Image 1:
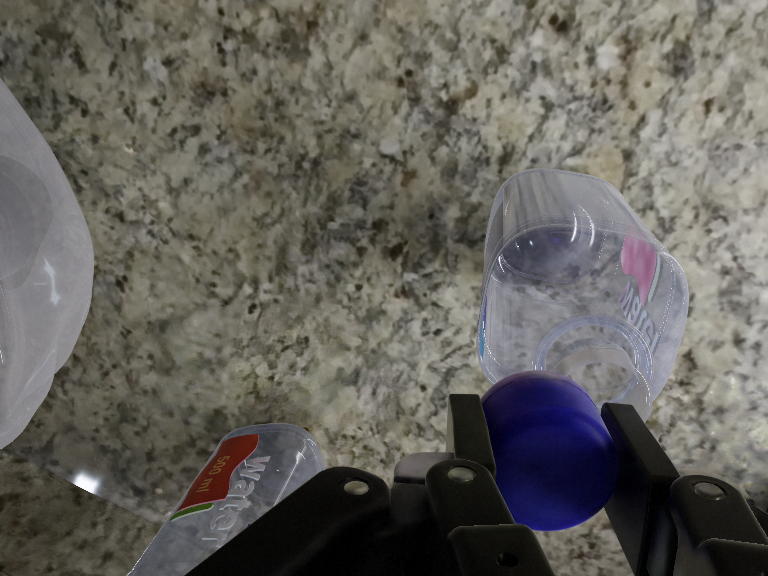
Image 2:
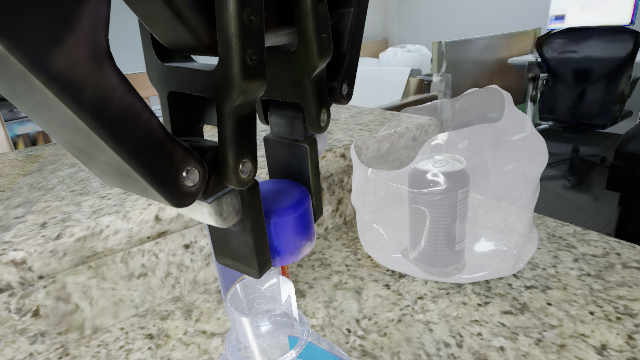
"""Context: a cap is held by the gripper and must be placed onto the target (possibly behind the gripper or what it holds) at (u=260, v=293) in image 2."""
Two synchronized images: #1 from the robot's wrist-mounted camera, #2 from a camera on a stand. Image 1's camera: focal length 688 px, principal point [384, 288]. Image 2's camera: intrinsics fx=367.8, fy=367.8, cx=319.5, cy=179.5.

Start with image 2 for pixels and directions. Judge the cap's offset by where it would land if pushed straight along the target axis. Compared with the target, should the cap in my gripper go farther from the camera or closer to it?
It should go closer to the camera.

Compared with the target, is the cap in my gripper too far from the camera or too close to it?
It's too far from the camera.

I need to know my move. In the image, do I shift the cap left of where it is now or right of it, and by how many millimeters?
Left of it, 9.7 mm

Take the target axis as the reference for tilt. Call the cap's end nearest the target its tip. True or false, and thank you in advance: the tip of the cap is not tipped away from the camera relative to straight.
False

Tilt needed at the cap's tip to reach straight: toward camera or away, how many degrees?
Toward, 6°

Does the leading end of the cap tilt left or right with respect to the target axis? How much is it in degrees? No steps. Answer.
1° right
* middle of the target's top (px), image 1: [600, 401]
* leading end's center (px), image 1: [534, 429]
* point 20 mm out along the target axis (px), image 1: [612, 443]
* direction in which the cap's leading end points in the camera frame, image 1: [0.06, -0.26, 0.96]
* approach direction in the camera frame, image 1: [0.15, -0.32, 0.93]
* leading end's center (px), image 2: [277, 241]
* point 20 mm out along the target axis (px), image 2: [251, 247]
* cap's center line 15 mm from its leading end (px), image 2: [272, 209]
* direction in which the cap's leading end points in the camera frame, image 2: [0.08, 0.88, 0.47]
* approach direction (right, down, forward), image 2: [0.09, 0.92, 0.37]
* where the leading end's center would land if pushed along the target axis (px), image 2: [281, 267]
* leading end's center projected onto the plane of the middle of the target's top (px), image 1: [532, 404]

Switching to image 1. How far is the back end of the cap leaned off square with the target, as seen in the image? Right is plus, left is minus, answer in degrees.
6°

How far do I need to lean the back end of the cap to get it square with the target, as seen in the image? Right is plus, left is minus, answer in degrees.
-6°
